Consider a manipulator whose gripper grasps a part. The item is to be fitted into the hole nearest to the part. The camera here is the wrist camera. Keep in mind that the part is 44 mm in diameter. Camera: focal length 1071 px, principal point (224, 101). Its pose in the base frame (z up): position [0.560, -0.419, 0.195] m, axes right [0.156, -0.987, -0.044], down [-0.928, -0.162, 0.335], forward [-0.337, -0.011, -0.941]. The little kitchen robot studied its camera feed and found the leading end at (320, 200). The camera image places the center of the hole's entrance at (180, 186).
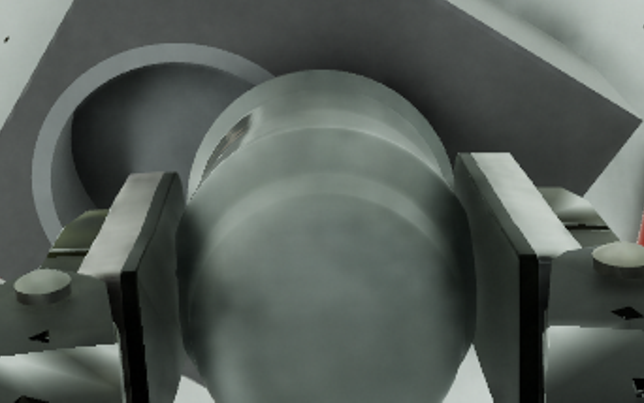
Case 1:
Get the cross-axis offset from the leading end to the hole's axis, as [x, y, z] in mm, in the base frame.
[-4.5, 23.5, 0.0]
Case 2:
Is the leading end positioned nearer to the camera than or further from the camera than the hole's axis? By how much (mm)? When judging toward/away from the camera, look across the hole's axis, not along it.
Nearer, 1.8 mm
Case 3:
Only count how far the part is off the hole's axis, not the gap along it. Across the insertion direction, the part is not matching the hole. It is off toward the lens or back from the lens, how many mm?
Toward the lens, 1.8 mm.
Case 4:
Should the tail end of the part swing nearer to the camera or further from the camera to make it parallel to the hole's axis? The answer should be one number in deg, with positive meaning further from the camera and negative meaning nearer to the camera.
+13
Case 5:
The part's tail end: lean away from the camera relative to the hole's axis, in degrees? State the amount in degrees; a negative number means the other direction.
-13
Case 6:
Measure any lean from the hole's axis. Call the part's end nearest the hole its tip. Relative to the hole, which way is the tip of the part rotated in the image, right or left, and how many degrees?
Right, 3 degrees
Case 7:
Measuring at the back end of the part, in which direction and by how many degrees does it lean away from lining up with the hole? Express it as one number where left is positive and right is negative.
+3°
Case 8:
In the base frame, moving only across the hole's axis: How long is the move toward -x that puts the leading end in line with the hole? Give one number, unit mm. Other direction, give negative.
+4.5
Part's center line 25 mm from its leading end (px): (321, 235)
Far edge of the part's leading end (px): (311, 328)
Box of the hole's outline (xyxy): [50, 62, 311, 301]
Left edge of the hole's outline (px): (50, 179)
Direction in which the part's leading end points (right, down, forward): [0.08, -0.11, 0.99]
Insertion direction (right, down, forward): [0.04, -0.33, 0.94]
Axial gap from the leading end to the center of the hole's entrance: 6.3 mm
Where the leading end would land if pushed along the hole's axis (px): (318, 185)
